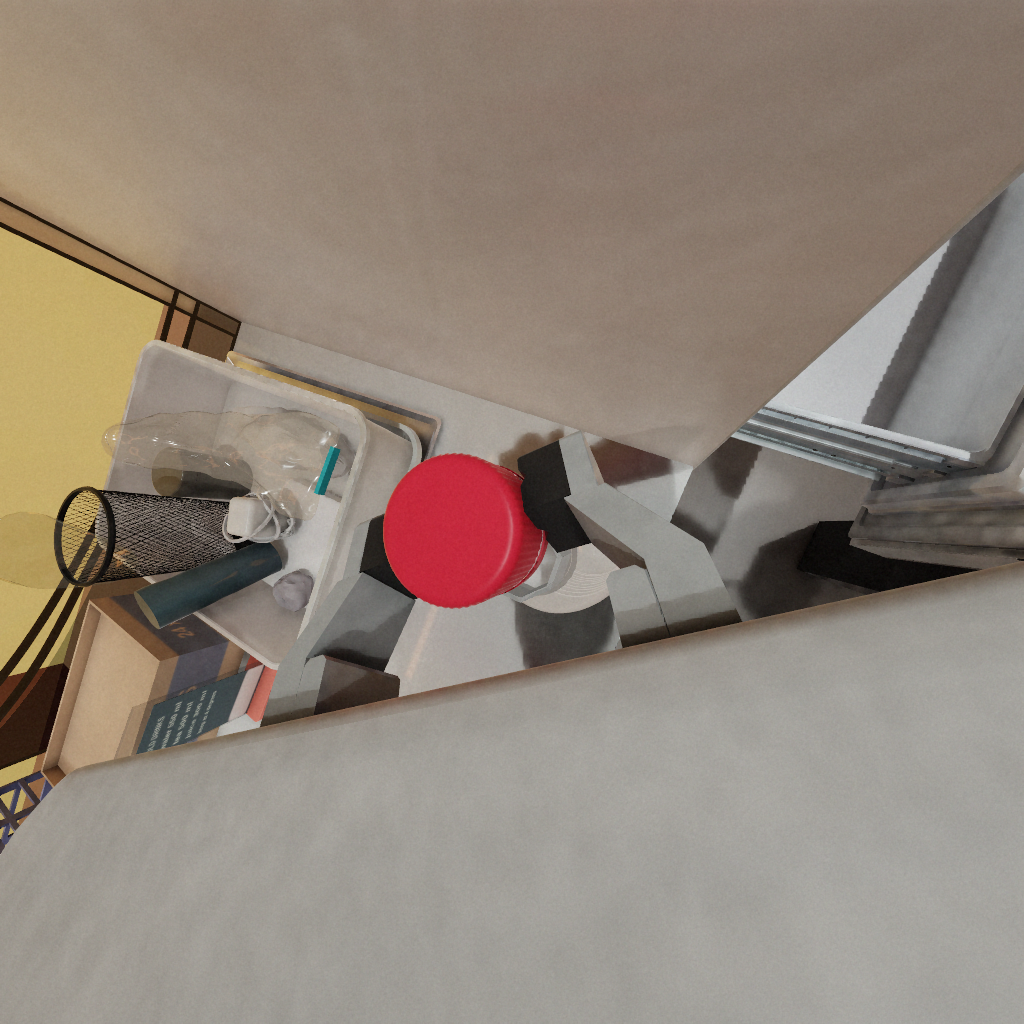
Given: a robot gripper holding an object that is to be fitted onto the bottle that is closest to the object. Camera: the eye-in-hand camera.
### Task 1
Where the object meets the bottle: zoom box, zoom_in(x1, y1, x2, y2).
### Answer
zoom_in(360, 370, 620, 630)
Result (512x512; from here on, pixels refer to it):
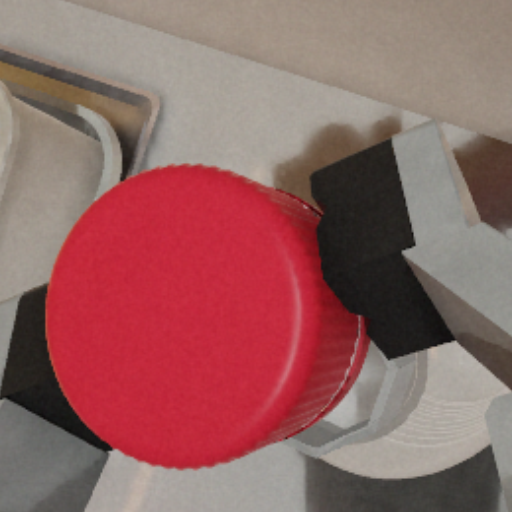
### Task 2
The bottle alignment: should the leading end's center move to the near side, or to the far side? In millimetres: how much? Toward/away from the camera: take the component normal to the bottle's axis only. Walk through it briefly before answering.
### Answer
Leading end at (250,314), bottle at (311,370)
Gap along the axis ≈ 20.0 mm
Pushed straight on, it lands at (300,312)
Its miss has a component of 2.0 px to the far side
Scale that way ≈ 6.24 px/mm
Offset = 2.0 / 6.24 = 0.3 mm
Answer: near side, 0.3 mm
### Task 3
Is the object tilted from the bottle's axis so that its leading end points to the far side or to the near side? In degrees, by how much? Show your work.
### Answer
If it were straight, the object would be seen about 23° from end-on
It's seen about 22° from end-on
Its tail end leans 23 - 22 = 1° to the near side, so its leading end points to the far side
Answer: far side, 1°
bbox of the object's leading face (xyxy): [139, 190, 373, 441]
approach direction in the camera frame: [0.32, 0.03, 0.95]
